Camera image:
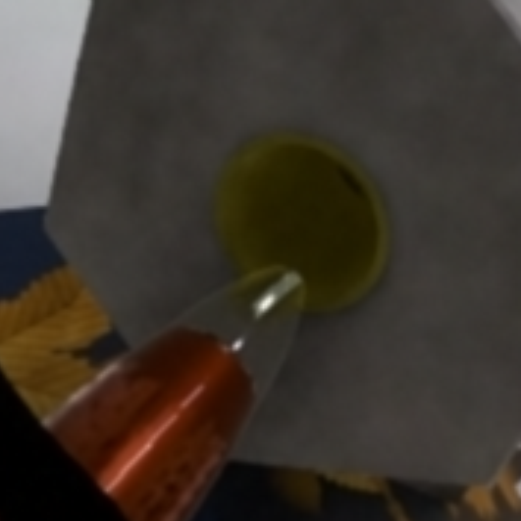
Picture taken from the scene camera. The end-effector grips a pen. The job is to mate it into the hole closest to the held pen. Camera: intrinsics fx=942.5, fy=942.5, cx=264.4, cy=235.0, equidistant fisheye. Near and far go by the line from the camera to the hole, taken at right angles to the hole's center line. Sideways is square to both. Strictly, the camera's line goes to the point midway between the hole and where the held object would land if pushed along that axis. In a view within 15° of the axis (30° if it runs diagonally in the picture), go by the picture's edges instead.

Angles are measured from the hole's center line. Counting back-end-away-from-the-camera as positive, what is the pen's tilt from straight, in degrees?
7 degrees
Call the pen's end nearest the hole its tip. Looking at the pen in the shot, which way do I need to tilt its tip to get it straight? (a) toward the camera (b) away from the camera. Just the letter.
b
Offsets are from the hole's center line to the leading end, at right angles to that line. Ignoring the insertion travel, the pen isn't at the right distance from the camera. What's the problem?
It's too far from the camera.
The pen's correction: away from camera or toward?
Toward the camera.
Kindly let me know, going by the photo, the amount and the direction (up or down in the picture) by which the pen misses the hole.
Down, 3.2 mm
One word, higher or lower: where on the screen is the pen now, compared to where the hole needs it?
lower
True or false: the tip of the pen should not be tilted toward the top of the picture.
True
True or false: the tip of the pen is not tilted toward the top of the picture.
False
